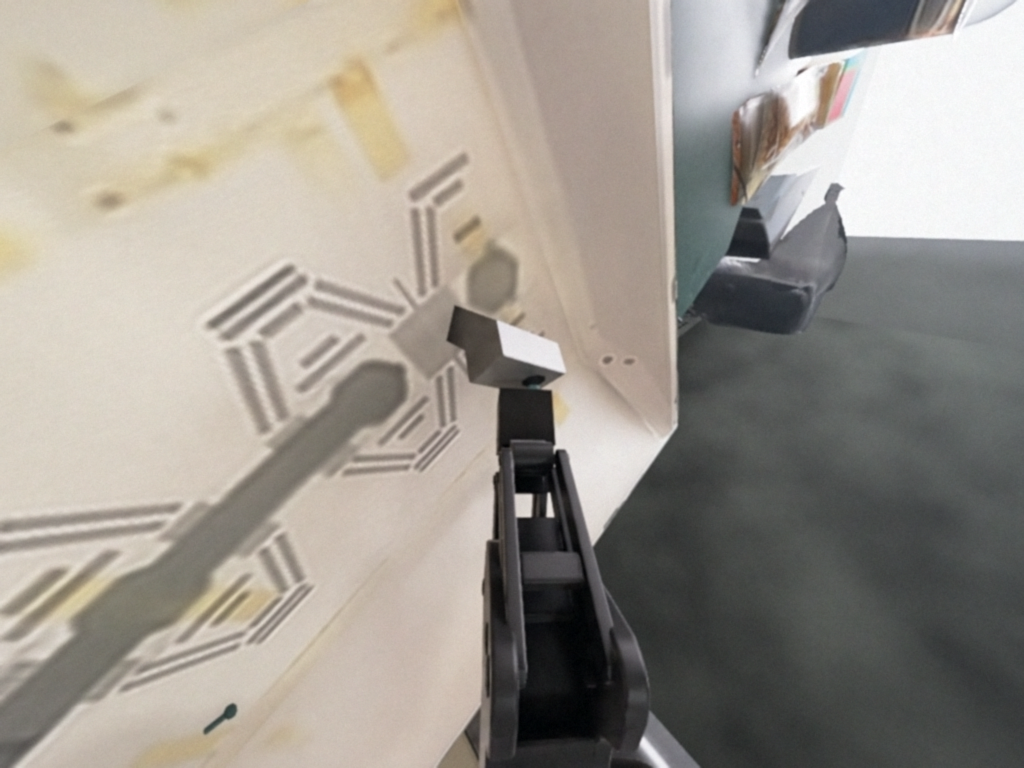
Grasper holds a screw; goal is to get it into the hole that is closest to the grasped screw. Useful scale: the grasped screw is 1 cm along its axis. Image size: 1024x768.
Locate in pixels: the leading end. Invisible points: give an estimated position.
x=534, y=386
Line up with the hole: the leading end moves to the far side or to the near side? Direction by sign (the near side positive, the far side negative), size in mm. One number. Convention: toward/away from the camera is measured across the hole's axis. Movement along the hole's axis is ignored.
-0.4
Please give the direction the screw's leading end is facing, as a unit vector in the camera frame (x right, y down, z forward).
[0.09, -0.93, 0.37]
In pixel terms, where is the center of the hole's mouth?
x=533, y=381
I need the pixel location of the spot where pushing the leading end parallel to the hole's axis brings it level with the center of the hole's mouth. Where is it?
x=532, y=380
